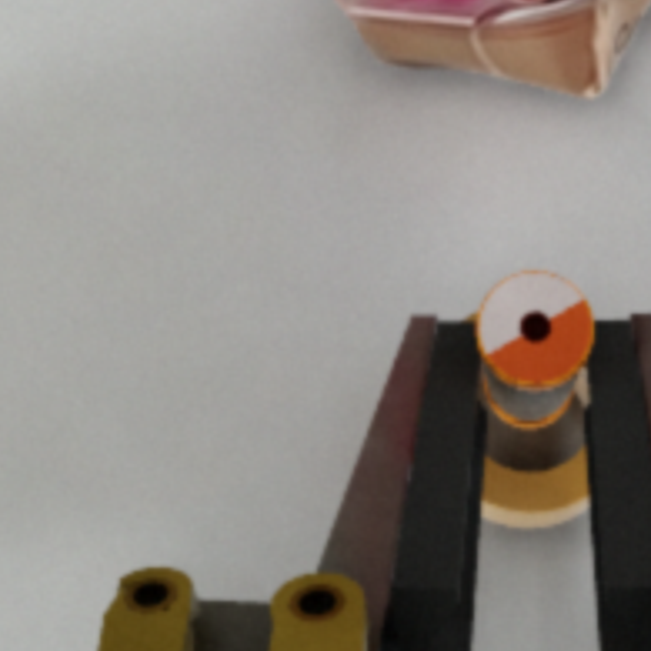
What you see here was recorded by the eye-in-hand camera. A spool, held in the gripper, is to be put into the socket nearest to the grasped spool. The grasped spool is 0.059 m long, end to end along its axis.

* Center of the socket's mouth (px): [528, 403]
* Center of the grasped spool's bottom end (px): [529, 384]
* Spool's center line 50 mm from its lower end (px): [534, 337]
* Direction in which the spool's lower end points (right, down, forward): [-0.07, 0.28, 0.96]
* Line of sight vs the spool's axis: 8.5°
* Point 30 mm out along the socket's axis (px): [532, 360]
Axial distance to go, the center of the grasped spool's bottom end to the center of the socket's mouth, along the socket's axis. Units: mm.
Can't tell exactly from nearly end-on: roughly 0 to 16 mm. A side view would settle it.
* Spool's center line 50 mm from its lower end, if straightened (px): [538, 298]
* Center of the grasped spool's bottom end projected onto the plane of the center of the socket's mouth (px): [528, 390]
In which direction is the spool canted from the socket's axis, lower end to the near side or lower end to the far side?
Far side
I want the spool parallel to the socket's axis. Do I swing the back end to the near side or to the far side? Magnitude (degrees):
Far side, 7.3°
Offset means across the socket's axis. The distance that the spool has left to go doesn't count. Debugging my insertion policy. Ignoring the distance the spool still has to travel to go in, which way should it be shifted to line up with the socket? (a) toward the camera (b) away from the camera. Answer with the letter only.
a
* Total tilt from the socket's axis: 7.3°
